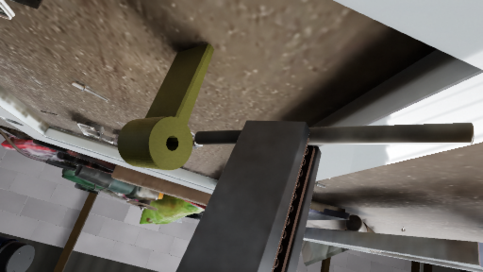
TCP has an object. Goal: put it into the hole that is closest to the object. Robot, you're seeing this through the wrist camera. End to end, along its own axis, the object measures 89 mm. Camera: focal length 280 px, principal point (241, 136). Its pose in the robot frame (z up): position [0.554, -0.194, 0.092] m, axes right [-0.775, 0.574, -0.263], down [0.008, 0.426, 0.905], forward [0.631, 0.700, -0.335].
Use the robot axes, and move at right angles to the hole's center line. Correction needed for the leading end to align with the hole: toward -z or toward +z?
+z
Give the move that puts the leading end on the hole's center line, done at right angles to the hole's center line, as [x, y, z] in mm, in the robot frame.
[0.0, 3.4, 1.1]
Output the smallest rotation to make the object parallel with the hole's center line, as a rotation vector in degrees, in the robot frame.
[0, 4, 7]
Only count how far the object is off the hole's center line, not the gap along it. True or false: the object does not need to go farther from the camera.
False
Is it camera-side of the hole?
Yes.
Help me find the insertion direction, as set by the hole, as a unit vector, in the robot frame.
[1.00, 0.00, 0.00]
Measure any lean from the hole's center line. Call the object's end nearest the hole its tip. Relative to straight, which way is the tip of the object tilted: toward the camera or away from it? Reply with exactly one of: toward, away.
toward
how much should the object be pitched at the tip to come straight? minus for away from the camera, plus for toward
-8°
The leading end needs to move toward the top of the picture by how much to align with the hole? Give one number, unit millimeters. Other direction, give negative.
-2.4
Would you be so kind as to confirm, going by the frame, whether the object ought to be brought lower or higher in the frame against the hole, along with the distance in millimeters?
Lower, 2.4 mm
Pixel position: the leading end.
(198, 138)
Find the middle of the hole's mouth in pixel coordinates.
(172, 143)
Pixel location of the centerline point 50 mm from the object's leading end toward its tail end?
(317, 136)
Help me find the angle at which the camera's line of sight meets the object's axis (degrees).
50°
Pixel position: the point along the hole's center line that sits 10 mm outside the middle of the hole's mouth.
(186, 143)
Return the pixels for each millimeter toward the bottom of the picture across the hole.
2.1
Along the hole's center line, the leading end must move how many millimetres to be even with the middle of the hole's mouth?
21.0 mm
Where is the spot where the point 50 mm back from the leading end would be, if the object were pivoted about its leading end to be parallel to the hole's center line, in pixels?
(309, 137)
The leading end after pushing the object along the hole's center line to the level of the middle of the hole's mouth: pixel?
(167, 138)
